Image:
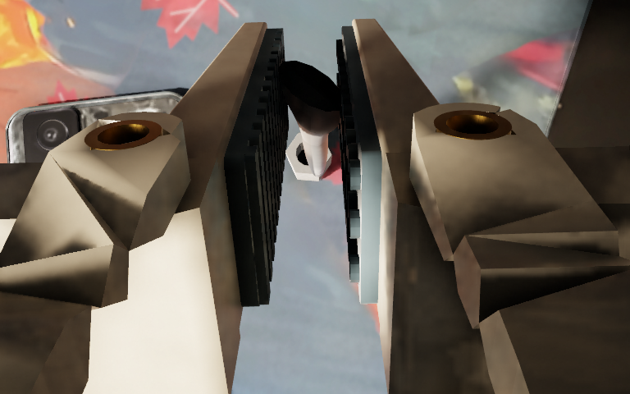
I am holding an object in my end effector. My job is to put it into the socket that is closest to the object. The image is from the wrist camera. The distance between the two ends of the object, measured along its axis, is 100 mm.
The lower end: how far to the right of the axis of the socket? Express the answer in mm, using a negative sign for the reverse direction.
+3.4

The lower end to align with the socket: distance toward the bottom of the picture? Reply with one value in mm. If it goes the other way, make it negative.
-9.3

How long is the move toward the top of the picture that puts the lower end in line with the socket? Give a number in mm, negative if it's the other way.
+9.3

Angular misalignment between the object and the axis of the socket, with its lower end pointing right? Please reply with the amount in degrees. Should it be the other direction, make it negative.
+0.4

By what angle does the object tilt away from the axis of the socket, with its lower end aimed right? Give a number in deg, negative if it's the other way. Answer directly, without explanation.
+0.4

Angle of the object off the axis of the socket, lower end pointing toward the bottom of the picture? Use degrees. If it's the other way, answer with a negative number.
-0.2
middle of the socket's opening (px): (308,153)
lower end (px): (317,171)
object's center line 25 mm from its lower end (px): (316,160)
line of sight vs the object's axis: 7.6°
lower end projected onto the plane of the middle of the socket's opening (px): (318,178)
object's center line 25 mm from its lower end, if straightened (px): (317,159)
